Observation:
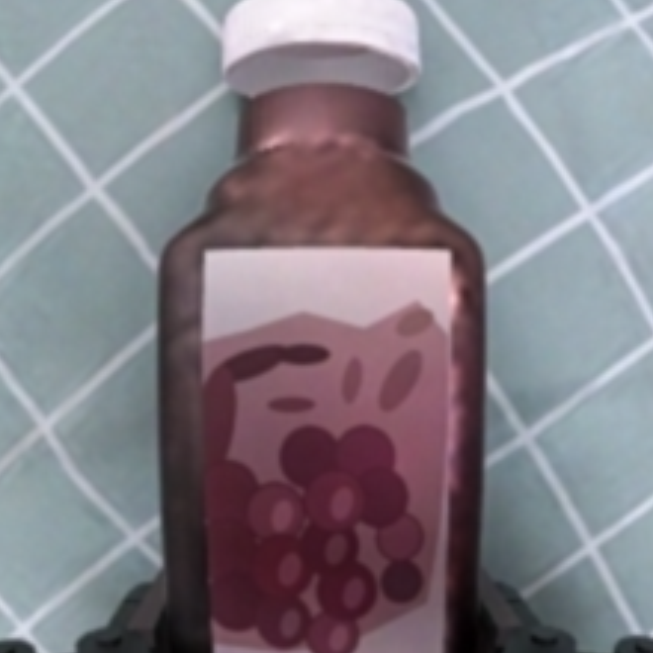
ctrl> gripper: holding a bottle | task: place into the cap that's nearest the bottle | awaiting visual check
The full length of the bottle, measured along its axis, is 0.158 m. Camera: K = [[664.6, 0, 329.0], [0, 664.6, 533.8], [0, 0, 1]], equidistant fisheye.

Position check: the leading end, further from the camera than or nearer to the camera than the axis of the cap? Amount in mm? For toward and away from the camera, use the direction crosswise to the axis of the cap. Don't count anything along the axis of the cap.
1.9 mm further
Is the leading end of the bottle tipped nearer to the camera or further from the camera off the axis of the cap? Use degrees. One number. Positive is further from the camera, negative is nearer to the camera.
+9
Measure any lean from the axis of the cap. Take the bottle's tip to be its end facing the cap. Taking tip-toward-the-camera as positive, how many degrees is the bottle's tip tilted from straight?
-9 degrees
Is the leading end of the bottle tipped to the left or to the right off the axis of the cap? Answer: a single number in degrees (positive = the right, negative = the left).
0
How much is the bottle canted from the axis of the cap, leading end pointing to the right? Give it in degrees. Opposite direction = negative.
0
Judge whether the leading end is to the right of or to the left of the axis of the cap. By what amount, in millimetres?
0.0 mm
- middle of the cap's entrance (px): x=321, y=76
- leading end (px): x=322, y=120
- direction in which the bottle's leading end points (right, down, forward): [-0.01, -0.98, -0.18]
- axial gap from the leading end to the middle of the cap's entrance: 9.6 mm
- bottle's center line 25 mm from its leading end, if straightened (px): x=323, y=232
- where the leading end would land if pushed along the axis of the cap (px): x=321, y=79
